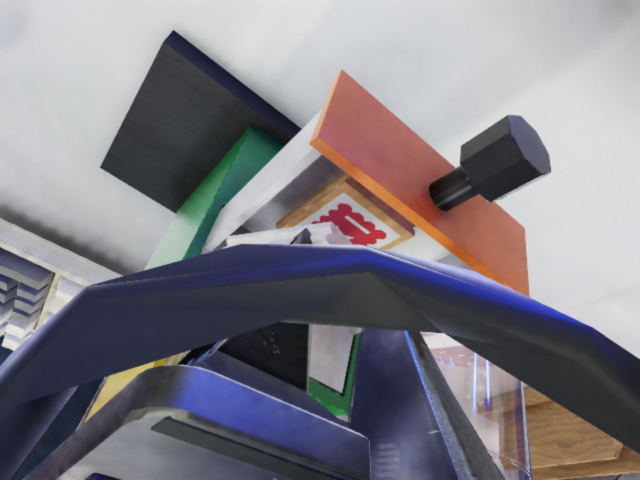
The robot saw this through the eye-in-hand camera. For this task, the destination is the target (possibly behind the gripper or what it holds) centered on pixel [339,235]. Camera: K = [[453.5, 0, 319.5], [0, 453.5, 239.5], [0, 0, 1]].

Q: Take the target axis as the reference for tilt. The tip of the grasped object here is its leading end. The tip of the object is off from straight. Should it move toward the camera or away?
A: away
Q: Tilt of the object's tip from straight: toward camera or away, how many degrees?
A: Toward, 8.5°
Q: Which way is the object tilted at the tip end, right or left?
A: Right
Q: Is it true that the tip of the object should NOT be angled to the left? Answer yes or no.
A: no
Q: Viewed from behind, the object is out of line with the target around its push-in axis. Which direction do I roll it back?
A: Counterclockwise
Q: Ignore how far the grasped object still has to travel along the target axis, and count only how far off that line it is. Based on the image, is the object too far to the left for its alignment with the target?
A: Yes
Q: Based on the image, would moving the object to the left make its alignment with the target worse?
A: Yes
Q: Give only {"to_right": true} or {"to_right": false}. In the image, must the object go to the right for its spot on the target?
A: {"to_right": true}
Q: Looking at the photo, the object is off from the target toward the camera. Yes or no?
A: Yes
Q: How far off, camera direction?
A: 9 mm too close to the camera.
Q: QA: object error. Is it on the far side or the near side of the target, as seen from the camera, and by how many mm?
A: Near side, 9 mm
